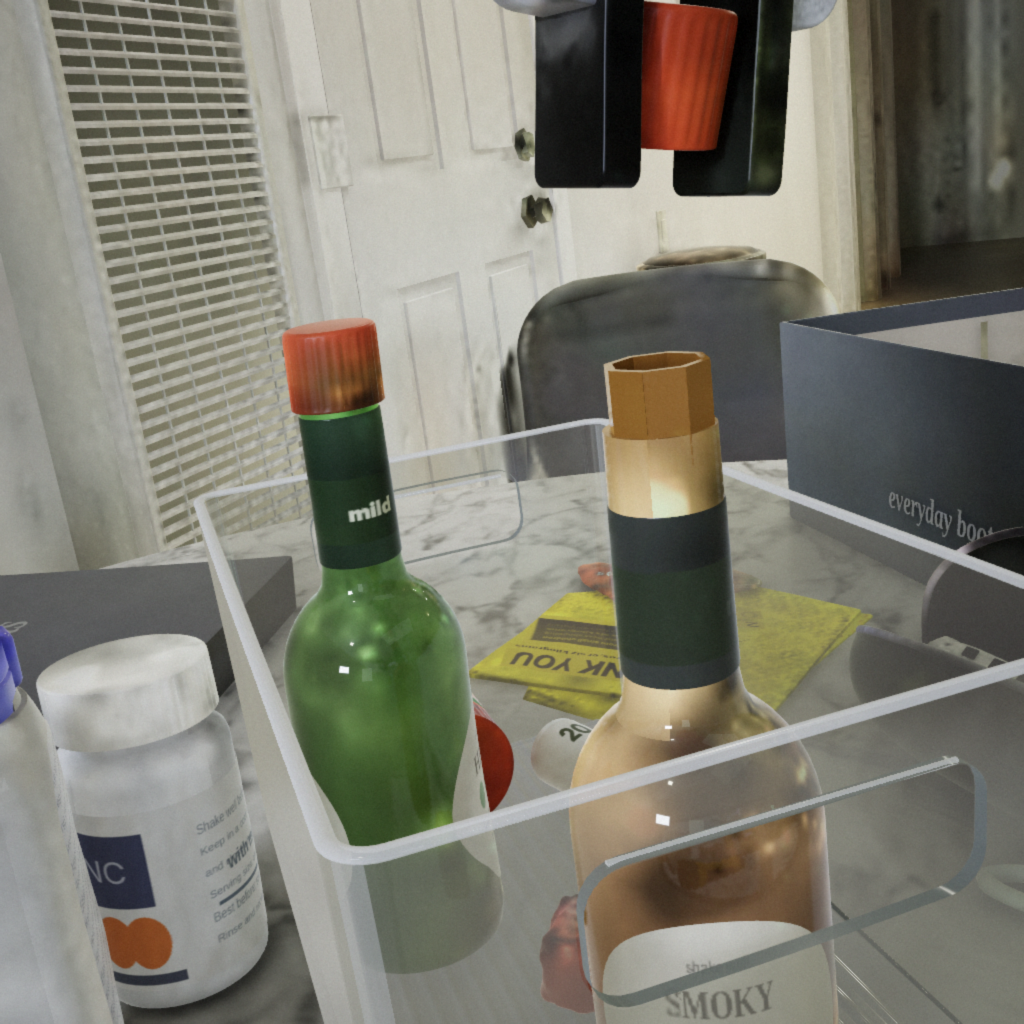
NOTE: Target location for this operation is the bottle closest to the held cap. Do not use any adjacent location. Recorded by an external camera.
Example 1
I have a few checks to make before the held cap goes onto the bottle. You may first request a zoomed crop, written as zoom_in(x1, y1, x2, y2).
zoom_in(330, 0, 920, 590)
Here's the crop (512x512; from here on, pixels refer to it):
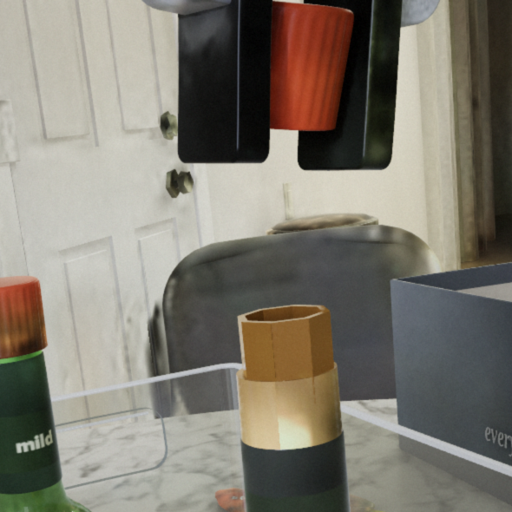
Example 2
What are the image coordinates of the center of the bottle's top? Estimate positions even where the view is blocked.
(283, 313)
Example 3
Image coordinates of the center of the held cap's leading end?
(274, 124)
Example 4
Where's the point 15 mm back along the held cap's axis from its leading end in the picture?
(282, 40)
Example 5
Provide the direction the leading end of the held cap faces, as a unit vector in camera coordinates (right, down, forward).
[-0.06, 0.93, 0.37]
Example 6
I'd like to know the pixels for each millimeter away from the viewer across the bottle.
0.9
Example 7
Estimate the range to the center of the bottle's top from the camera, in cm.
20.8 cm
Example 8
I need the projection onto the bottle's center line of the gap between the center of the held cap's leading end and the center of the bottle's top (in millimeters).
36.2
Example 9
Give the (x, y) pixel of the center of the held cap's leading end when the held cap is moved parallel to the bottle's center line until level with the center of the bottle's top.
(289, 310)
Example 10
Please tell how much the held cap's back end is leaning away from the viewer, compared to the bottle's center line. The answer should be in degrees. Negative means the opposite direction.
-4
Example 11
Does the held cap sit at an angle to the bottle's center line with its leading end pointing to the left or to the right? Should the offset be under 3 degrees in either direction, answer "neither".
left
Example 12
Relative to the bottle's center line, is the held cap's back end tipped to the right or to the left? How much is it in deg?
11 degrees right
